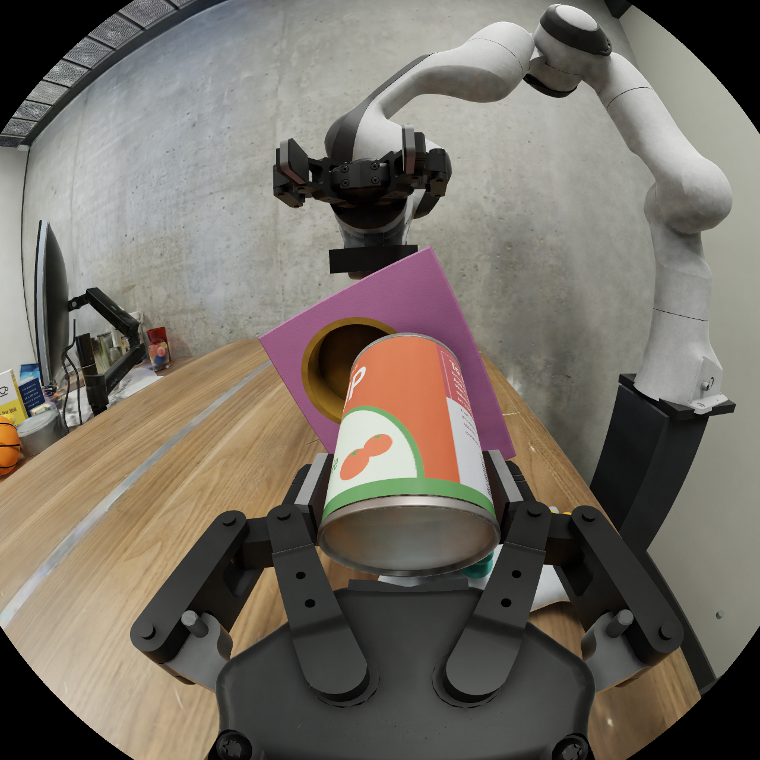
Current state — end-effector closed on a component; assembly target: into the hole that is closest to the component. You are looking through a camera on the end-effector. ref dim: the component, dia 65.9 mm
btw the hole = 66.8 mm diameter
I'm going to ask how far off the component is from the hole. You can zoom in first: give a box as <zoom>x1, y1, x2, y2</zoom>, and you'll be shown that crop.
<zoom>230, 280, 610, 660</zoom>
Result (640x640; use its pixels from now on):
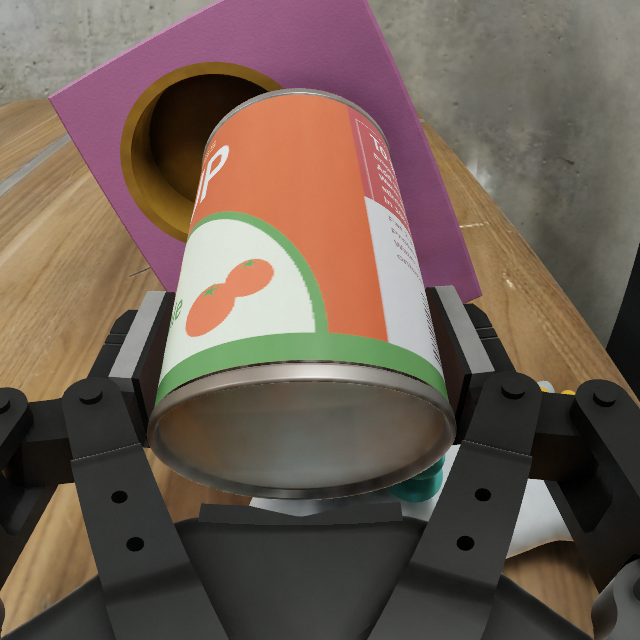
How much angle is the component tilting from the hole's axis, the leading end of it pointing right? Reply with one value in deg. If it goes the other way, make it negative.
-4
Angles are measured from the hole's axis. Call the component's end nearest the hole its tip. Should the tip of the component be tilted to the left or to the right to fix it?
The tip should be tilted to the right.
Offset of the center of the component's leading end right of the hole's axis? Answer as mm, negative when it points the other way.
+29.4
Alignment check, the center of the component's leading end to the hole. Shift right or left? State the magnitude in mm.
left, 29.4 mm
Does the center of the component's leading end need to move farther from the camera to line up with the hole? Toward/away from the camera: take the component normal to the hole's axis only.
yes
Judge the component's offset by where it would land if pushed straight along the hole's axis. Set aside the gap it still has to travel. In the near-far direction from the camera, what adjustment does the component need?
Move it farther from the camera.
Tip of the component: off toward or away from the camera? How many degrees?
Toward, 16°
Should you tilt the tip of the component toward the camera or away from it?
away
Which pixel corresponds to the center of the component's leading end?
[297, 172]
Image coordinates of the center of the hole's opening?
[216, 161]
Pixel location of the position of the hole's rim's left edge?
[131, 145]
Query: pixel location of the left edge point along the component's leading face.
[202, 158]
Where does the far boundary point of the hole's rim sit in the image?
[204, 238]
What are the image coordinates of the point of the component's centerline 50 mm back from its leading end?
[299, 280]
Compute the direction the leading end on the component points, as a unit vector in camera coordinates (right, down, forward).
[0.05, -0.59, 0.81]
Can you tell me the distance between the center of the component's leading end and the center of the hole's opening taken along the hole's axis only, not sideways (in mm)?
14.4 mm
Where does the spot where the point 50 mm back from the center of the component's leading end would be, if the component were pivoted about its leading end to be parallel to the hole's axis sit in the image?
[299, 239]
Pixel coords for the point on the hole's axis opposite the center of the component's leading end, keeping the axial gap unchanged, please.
[210, 175]
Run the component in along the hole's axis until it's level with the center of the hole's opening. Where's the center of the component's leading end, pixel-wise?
[296, 159]
